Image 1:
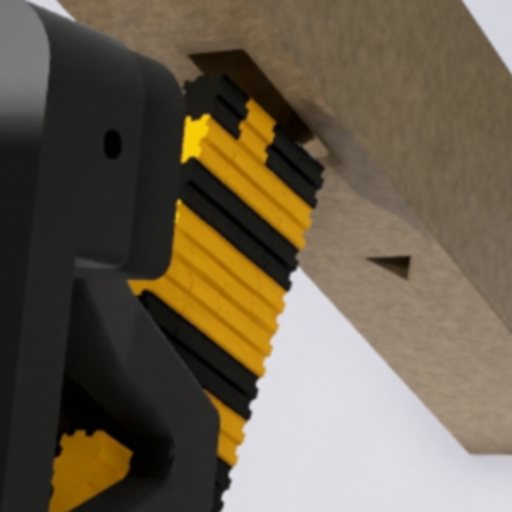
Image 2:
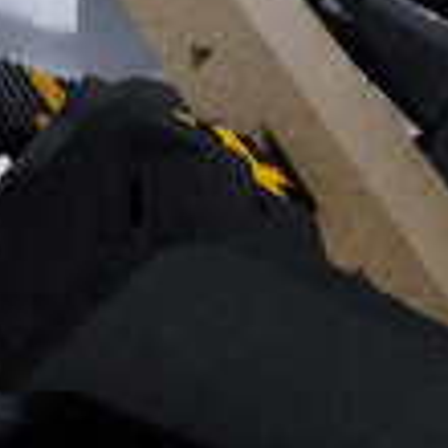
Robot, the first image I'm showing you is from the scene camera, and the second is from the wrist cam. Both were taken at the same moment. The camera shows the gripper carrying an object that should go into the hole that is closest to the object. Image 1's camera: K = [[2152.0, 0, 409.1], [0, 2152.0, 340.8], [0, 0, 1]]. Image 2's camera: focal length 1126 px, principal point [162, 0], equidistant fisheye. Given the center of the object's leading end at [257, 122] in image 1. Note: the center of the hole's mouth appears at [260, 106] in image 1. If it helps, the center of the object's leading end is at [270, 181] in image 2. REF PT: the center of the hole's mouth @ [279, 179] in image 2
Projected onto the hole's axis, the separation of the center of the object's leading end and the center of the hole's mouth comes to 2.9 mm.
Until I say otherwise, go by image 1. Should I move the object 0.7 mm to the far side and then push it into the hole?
Not yet. Swing the object's rear end 2 degrees to the near side, pivoting on its leading end. Turn it 7 degrees clockwise, as seen from its rear end. Then make that move, and slide it straight in.
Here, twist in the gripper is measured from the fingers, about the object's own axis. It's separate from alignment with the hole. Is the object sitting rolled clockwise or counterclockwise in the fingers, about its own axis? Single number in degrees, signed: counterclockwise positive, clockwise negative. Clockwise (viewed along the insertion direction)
+10
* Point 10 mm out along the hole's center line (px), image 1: [242, 169]
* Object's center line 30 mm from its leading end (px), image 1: [192, 321]
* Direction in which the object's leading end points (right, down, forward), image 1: [0.25, -0.88, 0.40]
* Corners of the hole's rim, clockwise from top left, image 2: [265, 125], [320, 207], [294, 236], [241, 154]
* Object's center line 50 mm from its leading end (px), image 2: [97, 132]
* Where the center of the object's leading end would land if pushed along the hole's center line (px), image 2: [278, 182]
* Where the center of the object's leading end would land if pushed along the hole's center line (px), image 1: [263, 104]
